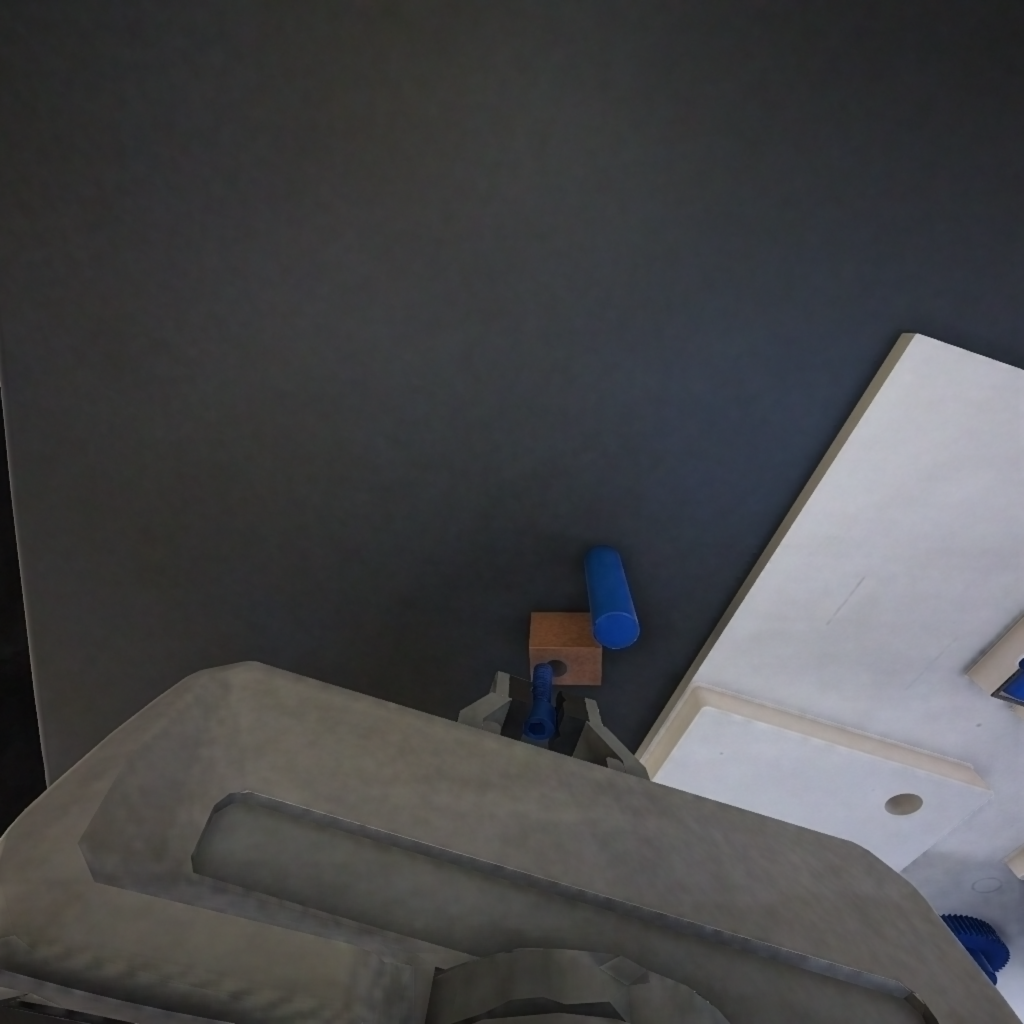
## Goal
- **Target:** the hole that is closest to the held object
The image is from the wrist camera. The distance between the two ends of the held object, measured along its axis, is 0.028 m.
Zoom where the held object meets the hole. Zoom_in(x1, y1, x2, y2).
zoom_in(440, 620, 590, 770)
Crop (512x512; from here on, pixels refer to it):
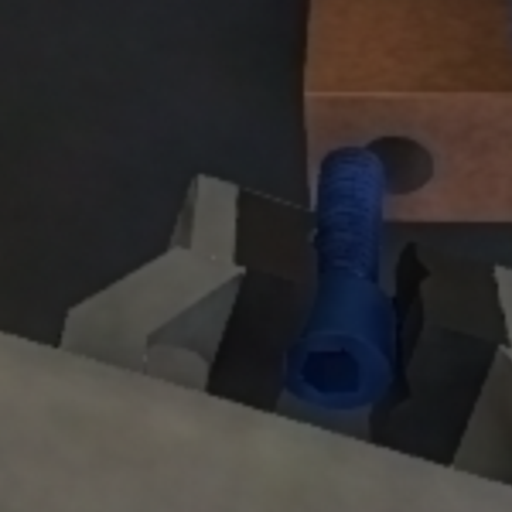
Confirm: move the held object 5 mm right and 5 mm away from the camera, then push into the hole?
No. Tilt the held object's tail end 4 degrees towards the camera, pivoting on its leading end. Then make that move, and slide it straight in.
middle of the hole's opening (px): (395, 165)
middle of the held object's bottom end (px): (352, 170)
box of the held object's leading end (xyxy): [319, 146, 385, 193]
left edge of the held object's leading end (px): (319, 168)
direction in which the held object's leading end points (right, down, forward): [0.11, -0.46, 0.88]
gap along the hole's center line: 7 mm
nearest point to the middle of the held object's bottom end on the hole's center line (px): (395, 204)
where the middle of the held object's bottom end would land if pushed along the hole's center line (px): (353, 132)
